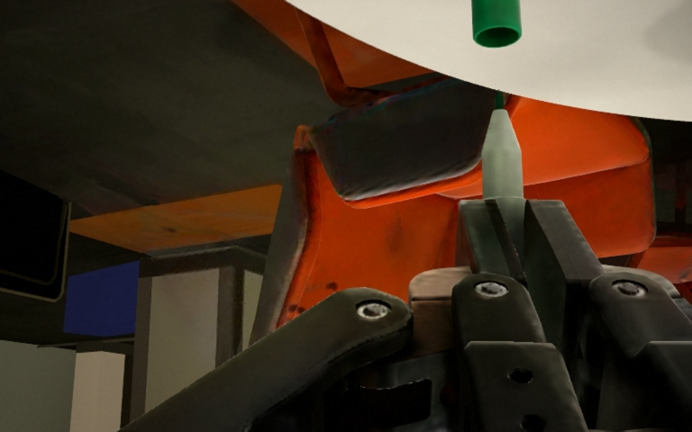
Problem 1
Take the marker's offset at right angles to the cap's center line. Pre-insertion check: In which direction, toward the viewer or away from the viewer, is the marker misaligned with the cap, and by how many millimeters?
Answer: Toward the viewer, 1.9 mm
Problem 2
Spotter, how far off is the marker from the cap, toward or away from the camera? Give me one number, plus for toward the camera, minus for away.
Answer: +1.9 mm
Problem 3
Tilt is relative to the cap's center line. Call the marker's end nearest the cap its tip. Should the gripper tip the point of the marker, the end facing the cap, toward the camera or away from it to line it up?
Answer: Away from it
